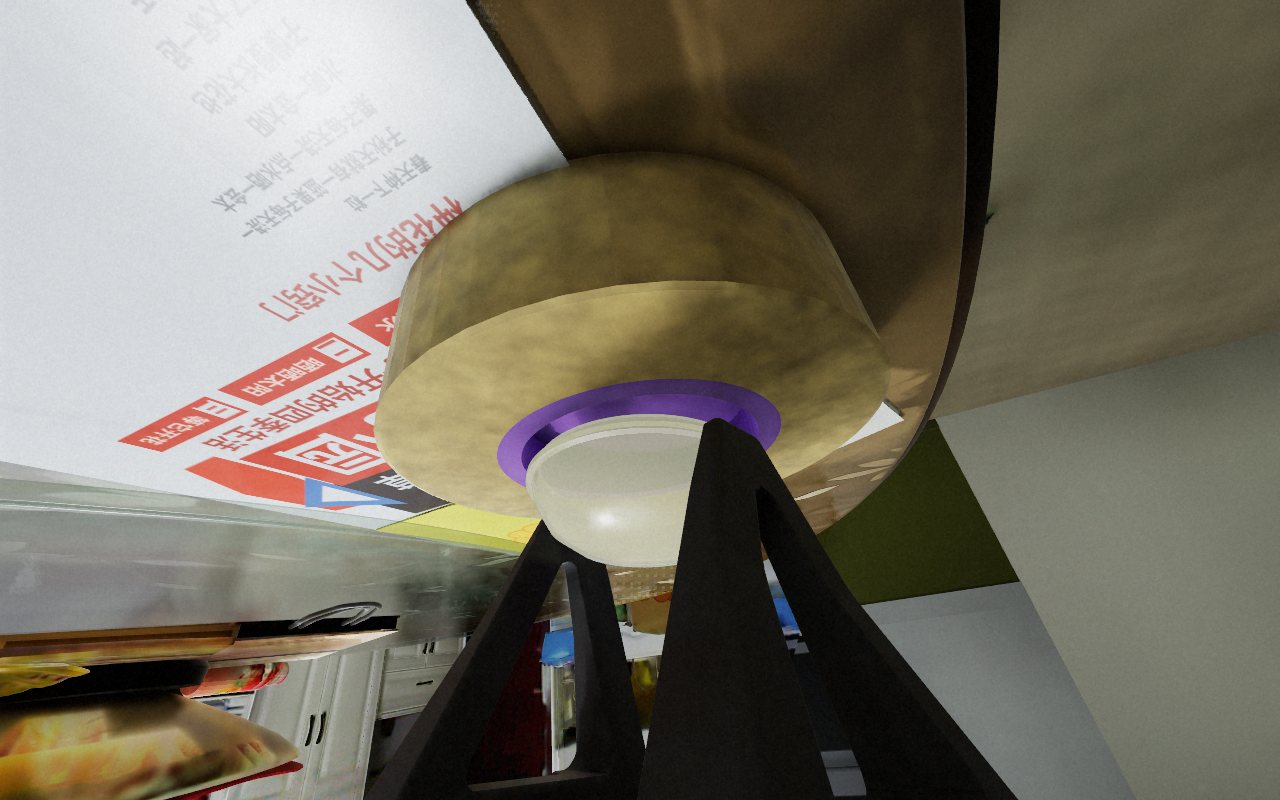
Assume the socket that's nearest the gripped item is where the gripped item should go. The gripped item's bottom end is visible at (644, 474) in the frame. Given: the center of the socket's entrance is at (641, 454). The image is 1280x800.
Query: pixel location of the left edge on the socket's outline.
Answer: (526, 470)

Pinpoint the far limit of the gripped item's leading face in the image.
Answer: (649, 514)

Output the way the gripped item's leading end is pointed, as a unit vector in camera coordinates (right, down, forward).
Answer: [-0.01, -0.80, 0.60]

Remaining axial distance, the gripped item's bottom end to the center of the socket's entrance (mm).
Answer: 7 mm

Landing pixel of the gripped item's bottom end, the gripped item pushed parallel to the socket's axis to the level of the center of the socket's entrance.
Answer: (641, 447)

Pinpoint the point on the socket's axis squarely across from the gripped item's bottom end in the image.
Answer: (645, 480)

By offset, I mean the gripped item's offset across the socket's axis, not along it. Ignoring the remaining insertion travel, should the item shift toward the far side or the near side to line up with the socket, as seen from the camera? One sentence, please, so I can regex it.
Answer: It should shift toward the far side.

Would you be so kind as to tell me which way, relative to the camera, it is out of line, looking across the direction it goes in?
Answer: Toward the camera

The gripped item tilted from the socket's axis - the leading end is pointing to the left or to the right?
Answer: right

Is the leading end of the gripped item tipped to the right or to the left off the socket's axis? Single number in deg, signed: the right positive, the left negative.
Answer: 6

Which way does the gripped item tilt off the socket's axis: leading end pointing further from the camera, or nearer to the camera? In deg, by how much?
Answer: further, 7°

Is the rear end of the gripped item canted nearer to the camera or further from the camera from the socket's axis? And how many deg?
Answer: nearer, 7°
